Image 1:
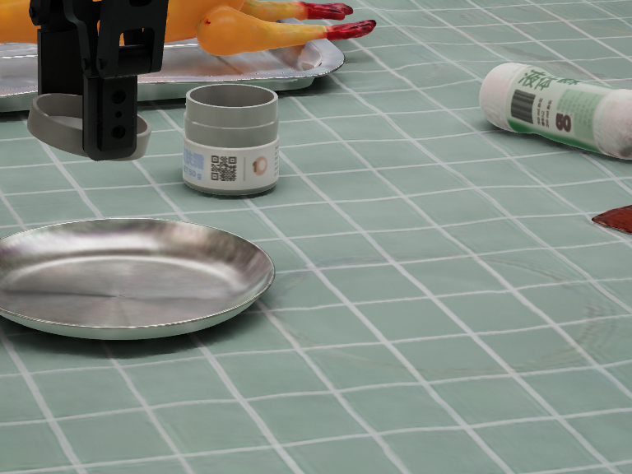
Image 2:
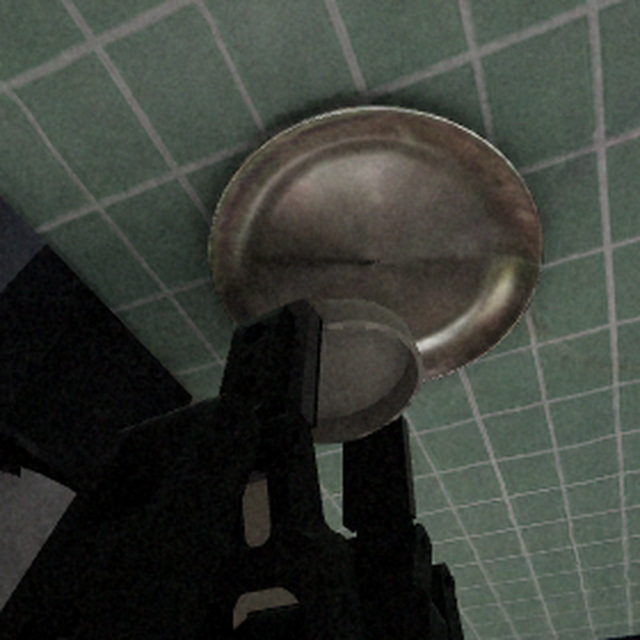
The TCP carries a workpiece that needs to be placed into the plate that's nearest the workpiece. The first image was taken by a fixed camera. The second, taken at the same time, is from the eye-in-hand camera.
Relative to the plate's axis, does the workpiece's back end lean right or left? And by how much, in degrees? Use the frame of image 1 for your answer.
13 deg right
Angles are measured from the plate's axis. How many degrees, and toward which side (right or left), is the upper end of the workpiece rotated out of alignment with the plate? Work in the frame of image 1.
13° to the right
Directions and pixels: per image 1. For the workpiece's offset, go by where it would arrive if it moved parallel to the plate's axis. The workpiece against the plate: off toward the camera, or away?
away
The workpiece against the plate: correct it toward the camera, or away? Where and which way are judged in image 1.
toward the camera
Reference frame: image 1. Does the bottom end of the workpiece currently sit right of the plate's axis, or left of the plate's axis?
Left
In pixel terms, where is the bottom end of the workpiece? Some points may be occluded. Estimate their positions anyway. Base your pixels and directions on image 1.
(86, 139)
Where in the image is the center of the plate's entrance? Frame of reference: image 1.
(115, 272)
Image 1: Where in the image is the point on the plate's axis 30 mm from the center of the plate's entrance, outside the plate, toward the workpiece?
(116, 206)
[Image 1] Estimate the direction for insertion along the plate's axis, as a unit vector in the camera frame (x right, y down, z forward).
[-0.03, 0.95, 0.32]
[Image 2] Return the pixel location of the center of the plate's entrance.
(373, 279)
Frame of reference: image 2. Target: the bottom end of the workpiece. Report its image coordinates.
(334, 364)
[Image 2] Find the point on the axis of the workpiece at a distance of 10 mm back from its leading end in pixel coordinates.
(340, 386)
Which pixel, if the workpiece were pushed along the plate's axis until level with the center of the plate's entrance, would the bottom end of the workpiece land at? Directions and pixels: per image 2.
(340, 264)
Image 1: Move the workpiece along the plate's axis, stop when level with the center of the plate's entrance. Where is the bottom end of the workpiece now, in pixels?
(86, 265)
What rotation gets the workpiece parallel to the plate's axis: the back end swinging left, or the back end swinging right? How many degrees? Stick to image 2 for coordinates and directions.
13 deg left
